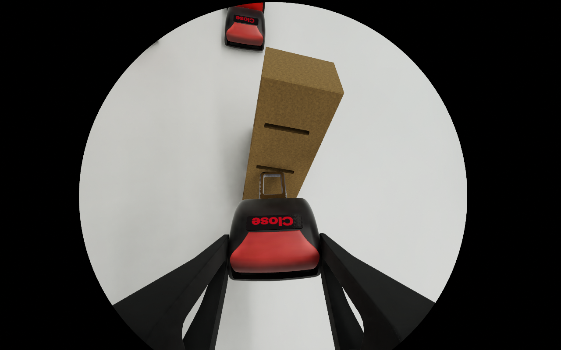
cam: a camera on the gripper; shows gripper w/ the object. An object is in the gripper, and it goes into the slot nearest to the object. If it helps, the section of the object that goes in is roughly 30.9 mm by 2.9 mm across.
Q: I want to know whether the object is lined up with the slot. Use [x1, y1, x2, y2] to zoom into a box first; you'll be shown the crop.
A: [180, 120, 390, 330]
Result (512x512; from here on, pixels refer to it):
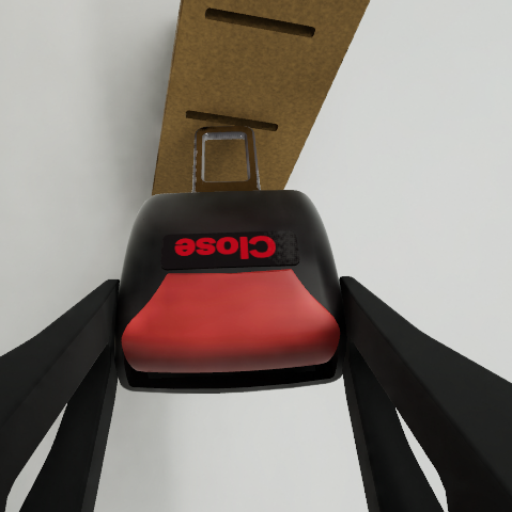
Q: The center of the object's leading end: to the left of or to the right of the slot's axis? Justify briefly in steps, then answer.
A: Leading end at (224,128), slot at (232,120)
Gap along the axis ≈ 2.6 mm
Pushed straight in, it lands at (224,122)
Its miss has a component of 7.4 px left
Scale that way ≈ 2.94 px/mm
Offset = 7.4 / 2.94 = 2.5 mm
So: left
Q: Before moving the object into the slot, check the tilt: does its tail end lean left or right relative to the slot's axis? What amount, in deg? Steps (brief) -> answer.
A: Leading end at (224,128)
50 mm back along its center line: (228,239)
If it were straight, that would be at (218,261)
The difference has a component of 9.0 px right
At about 3.68 px/mm, that's 9.0 / 3.68 = 2.4 mm
Its tail end leans asin(2.4 / 50) = 3° that way, so its leading end points left
So: right, 3 degrees
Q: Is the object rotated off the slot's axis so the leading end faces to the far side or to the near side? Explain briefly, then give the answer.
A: If it were straight, the object would be seen about 48° from end-on
It's seen about 36° from end-on
Its tail end leans 48 - 36 = 12° to the near side, so its leading end points to the far side
So: far side
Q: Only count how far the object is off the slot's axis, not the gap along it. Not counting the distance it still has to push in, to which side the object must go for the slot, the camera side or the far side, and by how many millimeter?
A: To the camera side, 1.1 mm.
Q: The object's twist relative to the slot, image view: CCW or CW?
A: CCW
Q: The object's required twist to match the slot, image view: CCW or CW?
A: CW
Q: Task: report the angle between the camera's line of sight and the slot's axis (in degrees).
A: 47 degrees
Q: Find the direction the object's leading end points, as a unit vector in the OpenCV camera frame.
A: [-0.05, -0.60, 0.80]
